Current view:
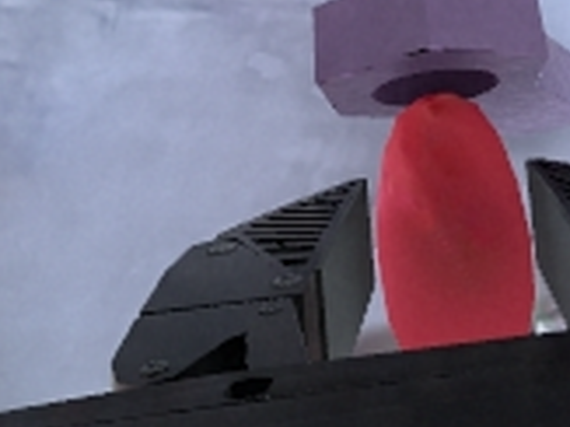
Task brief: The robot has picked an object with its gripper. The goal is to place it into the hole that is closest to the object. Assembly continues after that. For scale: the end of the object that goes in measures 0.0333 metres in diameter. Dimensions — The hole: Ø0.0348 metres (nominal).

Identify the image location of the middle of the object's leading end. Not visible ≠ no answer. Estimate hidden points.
(436, 97)
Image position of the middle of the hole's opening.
(436, 89)
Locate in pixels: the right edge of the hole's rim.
(499, 81)
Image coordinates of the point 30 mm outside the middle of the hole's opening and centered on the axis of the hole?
(449, 205)
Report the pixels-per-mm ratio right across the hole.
3.7
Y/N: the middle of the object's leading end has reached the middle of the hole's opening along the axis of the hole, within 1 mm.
Yes
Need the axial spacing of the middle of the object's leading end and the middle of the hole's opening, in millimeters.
0.6 mm
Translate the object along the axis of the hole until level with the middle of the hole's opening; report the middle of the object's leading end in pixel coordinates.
(436, 95)
